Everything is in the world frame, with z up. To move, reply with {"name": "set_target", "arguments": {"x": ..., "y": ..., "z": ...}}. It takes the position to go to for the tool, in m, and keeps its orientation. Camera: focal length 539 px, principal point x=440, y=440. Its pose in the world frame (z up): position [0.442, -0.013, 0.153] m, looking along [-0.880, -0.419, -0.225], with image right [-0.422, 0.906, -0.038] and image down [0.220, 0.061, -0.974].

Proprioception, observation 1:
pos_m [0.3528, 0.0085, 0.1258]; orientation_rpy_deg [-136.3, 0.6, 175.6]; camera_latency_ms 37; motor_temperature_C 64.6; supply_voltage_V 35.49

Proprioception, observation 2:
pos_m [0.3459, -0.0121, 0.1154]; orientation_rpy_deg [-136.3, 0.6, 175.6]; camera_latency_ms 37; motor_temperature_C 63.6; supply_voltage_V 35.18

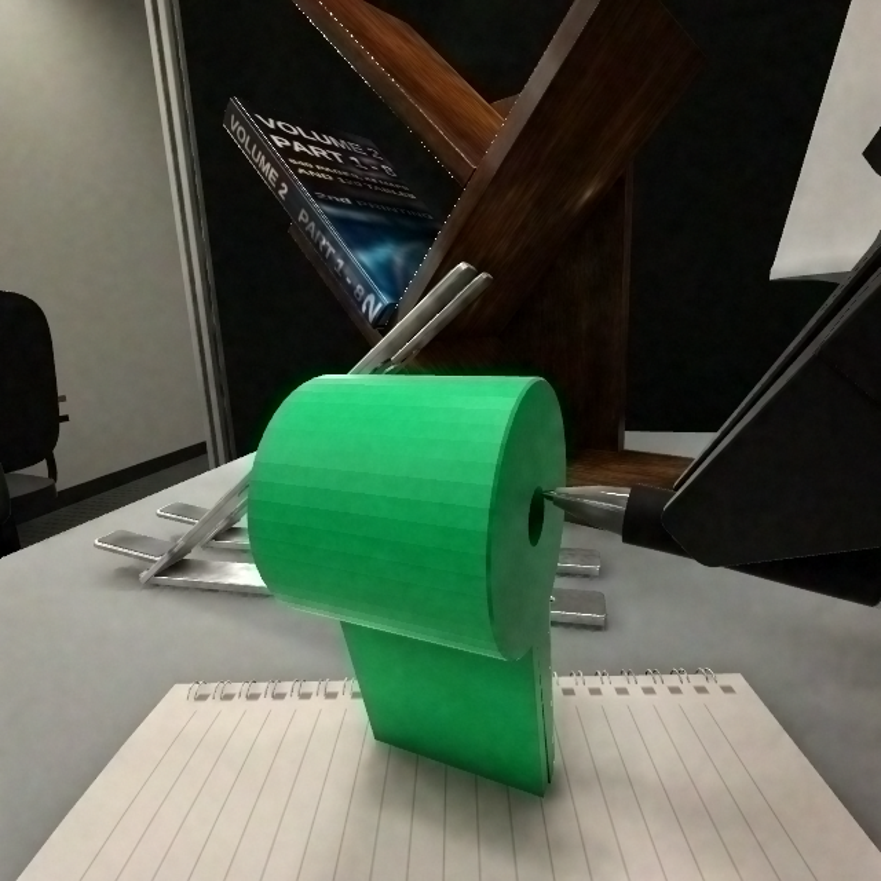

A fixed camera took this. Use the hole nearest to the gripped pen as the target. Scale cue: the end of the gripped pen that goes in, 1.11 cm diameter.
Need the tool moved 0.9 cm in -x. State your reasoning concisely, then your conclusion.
Now at [0.3459, -0.0121, 0.1154]
Move by [-0.0090, 0.0000, 0.0000]
x: 0.3459 - 0.0090 = 0.3369
y: -0.0121 + 0.0000 = -0.0121
z: 0.1154 + 0.0000 = 0.1154
So: {"name": "set_target", "arguments": {"x": 0.3369, "y": -0.0121, "z": 0.1154}}
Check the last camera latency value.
37 ms
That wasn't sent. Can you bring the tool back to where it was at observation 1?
{"name": "set_target", "arguments": {"x": 0.3528, "y": 0.0085, "z": 0.1258}}
